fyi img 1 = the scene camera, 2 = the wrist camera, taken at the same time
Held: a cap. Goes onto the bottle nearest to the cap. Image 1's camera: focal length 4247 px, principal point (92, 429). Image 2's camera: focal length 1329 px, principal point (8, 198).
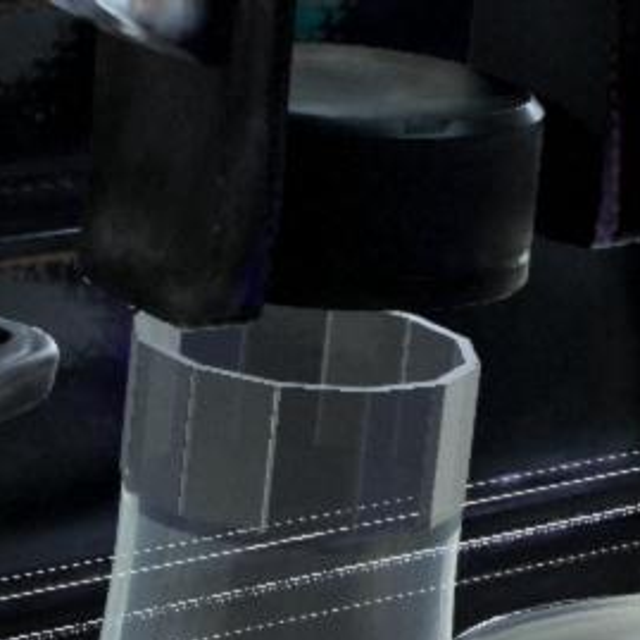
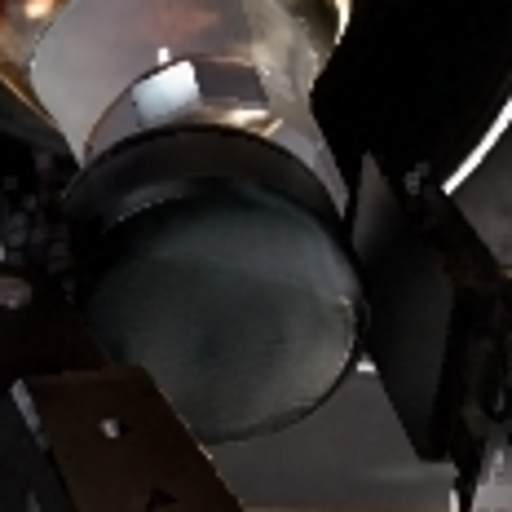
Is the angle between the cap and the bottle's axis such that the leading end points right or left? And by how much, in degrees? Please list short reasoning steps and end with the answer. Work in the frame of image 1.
Leading end at (322, 272)
10 mm back along its center line: (331, 173)
If it were straight, that would be at (332, 174)
The difference has a component of 1.2 px left
At about 10.16 px/mm, that's 1.2 / 10.16 = 0.1 mm
Its rear end leans asin(0.1 / 10) = 1° that way, so its leading end points right
Final answer: right, 1°
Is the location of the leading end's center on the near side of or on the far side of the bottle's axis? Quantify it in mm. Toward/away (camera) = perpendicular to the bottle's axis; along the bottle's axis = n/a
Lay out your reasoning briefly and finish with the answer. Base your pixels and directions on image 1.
Image 1: leading end at (322, 272), bottle at (306, 340)
Image 2: leading end at (195, 251), bottle at (218, 214)
Let g be the gap along the axis, d the offset away from image 1's camera, and s the offset to the right in image 1
s ≈ 0.9 mm
In image 1 it looks 6.8 mm out along the axis: 0.96 g + 0.27 d = 6.8
In image 2 it looks -4.3 mm across the axis (right is positive): -0.86 d - 0.52 s = -4.3
Solving: g = 5.8 mm, d = 4.5 mm
Final answer: far side, 4.5 mm
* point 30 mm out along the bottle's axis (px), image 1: (337, 41)
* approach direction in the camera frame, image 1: [-0.08, 0.95, 0.29]
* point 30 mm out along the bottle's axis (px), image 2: (250, 326)
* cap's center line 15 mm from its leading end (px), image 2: (210, 308)
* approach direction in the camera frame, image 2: [0.02, -0.42, 0.91]
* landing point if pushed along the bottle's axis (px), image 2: (191, 232)
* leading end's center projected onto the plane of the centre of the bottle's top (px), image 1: (316, 329)
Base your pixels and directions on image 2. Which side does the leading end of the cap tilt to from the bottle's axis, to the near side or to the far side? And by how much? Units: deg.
near side, 1°
